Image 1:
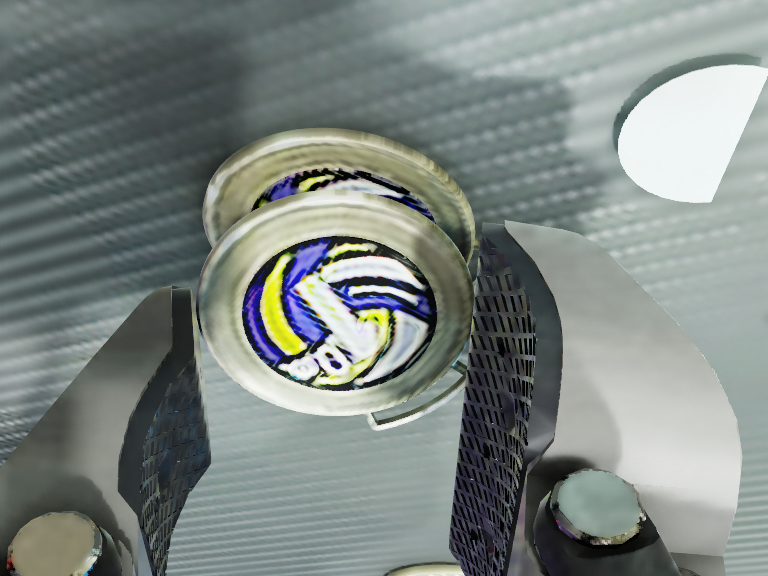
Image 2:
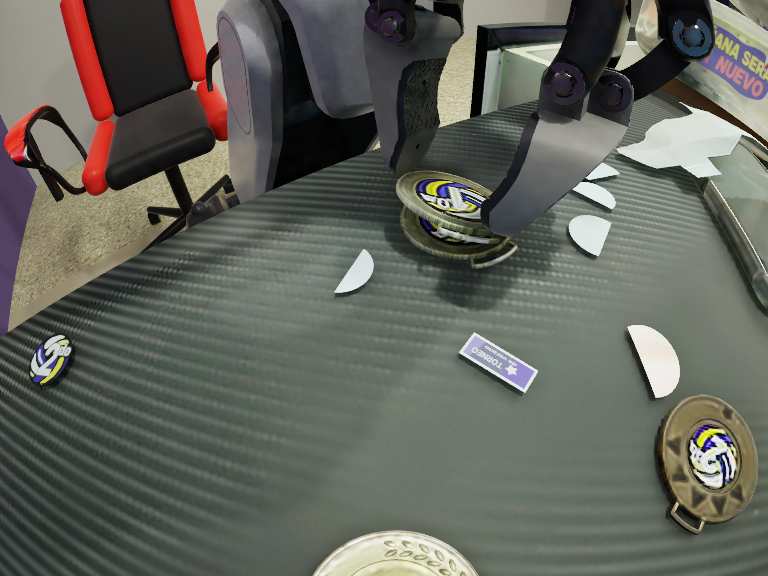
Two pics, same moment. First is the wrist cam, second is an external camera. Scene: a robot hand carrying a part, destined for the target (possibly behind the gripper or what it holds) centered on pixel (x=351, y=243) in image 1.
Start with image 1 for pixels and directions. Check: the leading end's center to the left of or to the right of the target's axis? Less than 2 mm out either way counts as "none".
none

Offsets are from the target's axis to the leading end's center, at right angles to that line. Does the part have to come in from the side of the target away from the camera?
Yes

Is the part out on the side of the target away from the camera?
Yes

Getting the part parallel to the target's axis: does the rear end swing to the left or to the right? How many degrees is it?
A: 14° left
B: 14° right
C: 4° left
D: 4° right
C

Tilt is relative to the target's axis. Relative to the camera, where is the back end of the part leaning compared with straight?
Toward the camera

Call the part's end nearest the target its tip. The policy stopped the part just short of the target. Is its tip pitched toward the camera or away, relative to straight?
Its tip is pitched away from the camera.

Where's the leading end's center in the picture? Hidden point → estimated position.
(345, 317)

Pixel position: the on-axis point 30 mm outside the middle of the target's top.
(327, 423)

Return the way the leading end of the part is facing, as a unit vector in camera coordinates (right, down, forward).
[-0.03, -0.59, 0.81]

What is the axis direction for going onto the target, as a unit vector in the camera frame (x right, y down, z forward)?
[0.08, -0.79, 0.61]

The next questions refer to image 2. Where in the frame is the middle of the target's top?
(460, 219)

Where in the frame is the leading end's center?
(455, 205)

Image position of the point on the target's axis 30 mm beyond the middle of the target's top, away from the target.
(468, 143)

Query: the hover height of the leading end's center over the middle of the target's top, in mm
9.6

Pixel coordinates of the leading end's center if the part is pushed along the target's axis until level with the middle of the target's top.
(453, 228)

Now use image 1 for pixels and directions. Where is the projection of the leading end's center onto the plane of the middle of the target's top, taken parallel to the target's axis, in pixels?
(352, 266)

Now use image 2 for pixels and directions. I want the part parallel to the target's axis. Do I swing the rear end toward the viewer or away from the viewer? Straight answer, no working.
Toward

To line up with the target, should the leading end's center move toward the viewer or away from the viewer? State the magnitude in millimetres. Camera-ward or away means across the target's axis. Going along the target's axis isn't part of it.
4.9 mm away

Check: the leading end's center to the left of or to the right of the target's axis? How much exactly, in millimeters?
2.2 mm left
